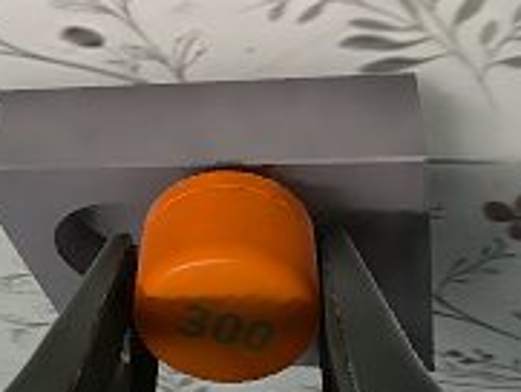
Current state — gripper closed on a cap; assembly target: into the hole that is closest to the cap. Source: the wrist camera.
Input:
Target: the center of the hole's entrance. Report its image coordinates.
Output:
(139, 254)
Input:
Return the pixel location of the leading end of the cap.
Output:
(228, 237)
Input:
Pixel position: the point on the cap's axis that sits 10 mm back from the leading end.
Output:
(227, 284)
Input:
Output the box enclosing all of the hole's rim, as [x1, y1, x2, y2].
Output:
[54, 202, 226, 298]
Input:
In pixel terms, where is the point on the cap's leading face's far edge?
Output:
(217, 297)
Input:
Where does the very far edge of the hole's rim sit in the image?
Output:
(135, 296)
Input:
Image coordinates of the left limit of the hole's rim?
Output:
(54, 238)
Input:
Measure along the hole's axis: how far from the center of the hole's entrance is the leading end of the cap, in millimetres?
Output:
6.4 mm
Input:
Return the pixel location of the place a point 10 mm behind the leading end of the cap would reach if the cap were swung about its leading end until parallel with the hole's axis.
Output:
(222, 293)
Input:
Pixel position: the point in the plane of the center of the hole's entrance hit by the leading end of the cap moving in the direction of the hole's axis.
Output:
(232, 205)
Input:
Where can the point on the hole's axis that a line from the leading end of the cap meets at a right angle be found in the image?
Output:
(133, 284)
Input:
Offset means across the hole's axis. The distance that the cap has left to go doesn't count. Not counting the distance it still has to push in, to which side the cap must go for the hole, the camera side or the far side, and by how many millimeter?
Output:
To the far side, 23.1 mm.
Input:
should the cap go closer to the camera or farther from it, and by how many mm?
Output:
farther from the camera, 23.1 mm
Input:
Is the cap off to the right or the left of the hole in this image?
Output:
The right
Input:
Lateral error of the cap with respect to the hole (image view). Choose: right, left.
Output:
Right
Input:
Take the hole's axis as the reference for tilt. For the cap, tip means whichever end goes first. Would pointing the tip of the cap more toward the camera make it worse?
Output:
No
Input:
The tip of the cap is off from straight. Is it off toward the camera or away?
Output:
away
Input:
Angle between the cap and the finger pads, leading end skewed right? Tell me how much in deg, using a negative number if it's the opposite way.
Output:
0
